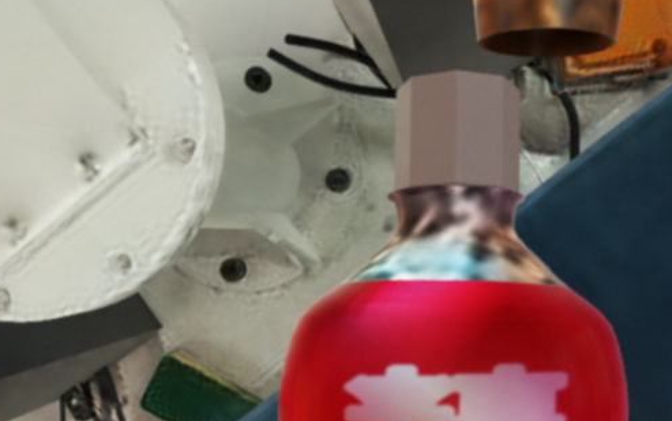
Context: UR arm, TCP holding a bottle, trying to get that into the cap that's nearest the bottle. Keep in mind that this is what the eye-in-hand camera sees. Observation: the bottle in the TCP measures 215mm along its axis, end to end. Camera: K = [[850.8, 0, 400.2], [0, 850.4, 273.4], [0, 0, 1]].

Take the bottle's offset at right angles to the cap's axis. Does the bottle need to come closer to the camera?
No.
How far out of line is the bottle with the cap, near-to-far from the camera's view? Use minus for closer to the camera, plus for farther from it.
-2 mm
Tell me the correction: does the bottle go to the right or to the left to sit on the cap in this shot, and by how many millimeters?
To the right, 17 millimeters
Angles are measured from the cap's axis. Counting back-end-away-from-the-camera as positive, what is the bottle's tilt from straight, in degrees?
-8 degrees
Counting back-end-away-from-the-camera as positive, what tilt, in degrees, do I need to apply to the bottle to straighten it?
8 degrees
